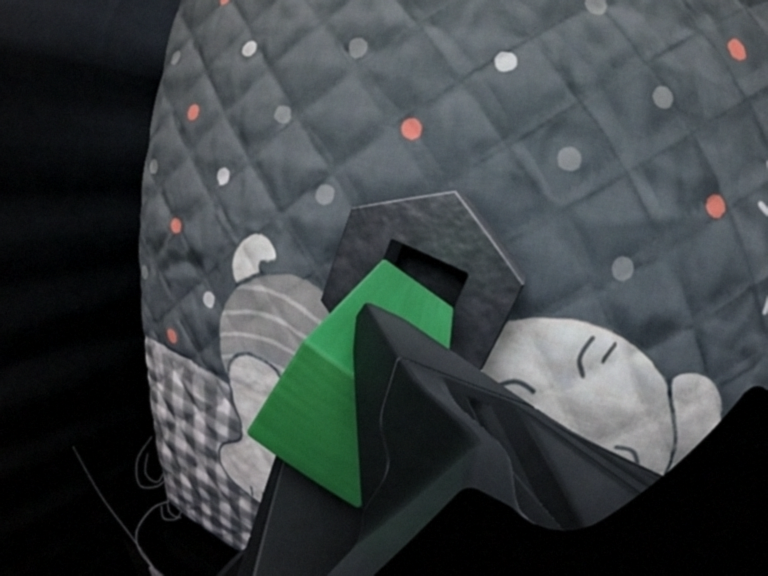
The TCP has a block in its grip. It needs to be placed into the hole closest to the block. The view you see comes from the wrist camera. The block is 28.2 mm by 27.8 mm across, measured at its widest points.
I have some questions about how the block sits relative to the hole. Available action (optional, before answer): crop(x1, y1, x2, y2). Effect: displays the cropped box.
crop(180, 150, 590, 560)
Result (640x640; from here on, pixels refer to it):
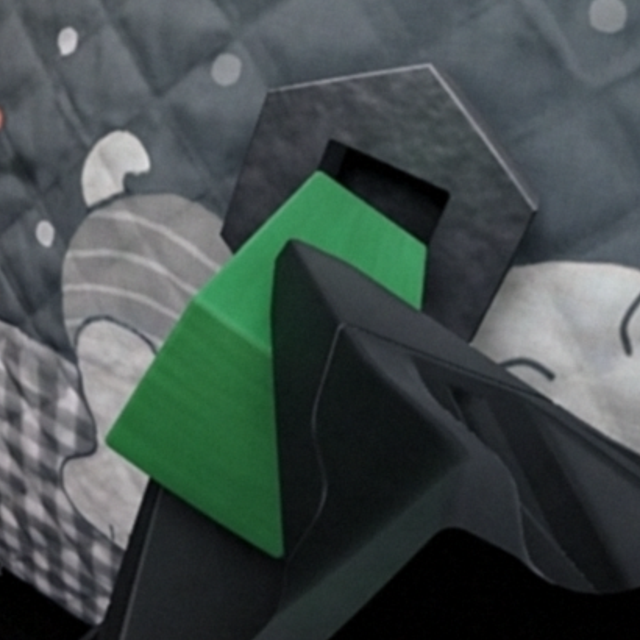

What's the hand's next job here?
Swing the block's tail end 9.6 deg left and 4.7 deg up in the image, pivoting on its leading end. Twist it 13.7 deg counterclockwise, as seen from its tail end. Move the block 4 mm right and 6 mm up in the image. Then push it straight in.

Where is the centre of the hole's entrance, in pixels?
[364, 224]

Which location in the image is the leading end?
[336, 257]

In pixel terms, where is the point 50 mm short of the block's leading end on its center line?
[277, 374]

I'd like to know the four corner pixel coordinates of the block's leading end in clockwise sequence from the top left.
[318, 168], [428, 246], [353, 339], [251, 267]

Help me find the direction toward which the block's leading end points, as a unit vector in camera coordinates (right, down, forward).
[0.20, -0.27, 0.94]

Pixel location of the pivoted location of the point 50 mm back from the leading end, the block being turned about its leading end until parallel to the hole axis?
[221, 341]

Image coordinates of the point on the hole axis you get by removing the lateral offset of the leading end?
[353, 231]

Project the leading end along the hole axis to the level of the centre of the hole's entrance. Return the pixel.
[348, 249]

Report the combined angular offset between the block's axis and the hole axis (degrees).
10.7 deg
